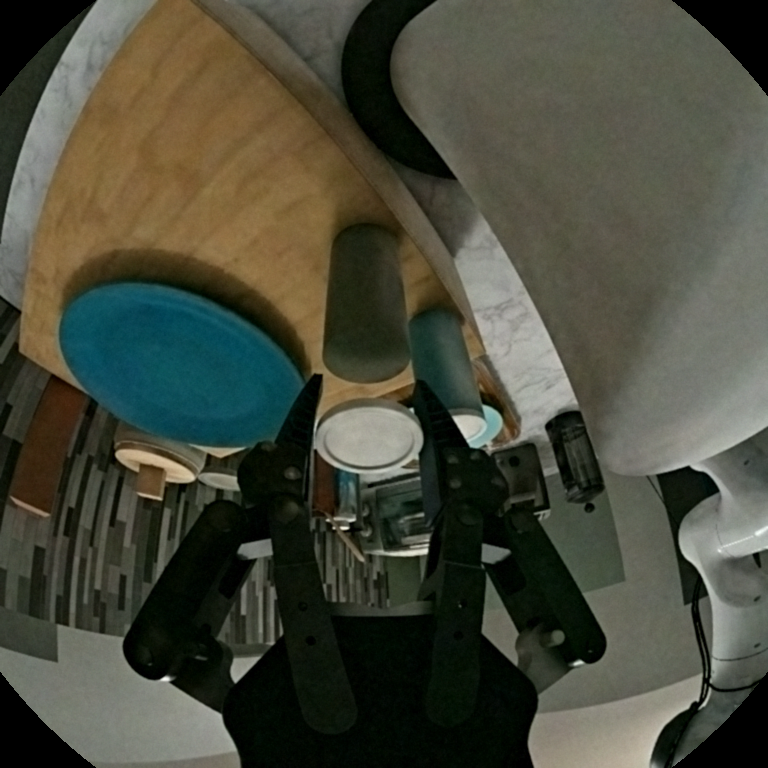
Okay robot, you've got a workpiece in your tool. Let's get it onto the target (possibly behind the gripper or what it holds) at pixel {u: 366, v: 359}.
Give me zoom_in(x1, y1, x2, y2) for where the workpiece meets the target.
zoom_in(240, 310, 440, 510)
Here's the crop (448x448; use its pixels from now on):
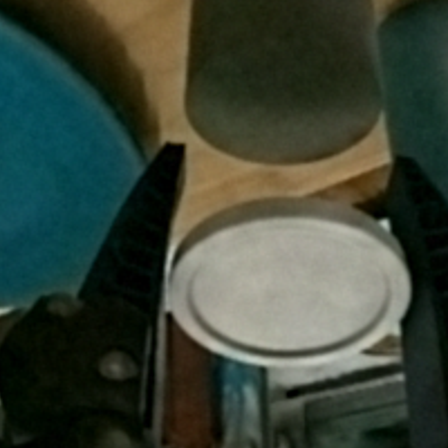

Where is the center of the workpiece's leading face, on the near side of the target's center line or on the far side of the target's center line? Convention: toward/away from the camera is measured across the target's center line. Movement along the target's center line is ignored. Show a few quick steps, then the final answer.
Leading end at (288, 279), target at (283, 110)
Gap along the axis ≈ 32.5 mm
Pushed straight on, it lands at (284, 132)
Its miss has a component of 21.8 px to the far side
Scale that way ≈ 3.12 px/mm
Offset = 21.8 / 3.12 = 7.0 mm
So: far side

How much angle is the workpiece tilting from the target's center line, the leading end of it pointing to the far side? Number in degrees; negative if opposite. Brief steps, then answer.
If it were straight, the workpiece would be seen about 64° from end-on
It's seen about 50° from end-on
Its back end leans 64 - 50 = 14° to the near side, so its leading end points to the far side
So: 14

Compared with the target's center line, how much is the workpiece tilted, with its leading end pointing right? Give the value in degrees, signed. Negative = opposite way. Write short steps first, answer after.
Leading end at (288, 279)
10 mm back along its center line: (288, 324)
If it were straight, that would be at (289, 331)
The difference has a component of 1.0 px left
At about 5.9 px/mm, that's 1.0 / 5.9 = 0.2 mm
Its back end leans asin(0.2 / 10) = 1° that way, so its leading end points right
So: 1
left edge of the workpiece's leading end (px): (169, 279)
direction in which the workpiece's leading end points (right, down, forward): [-0.04, -0.66, 0.75]
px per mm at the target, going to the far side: 3.2
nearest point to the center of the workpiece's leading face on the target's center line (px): (287, 261)
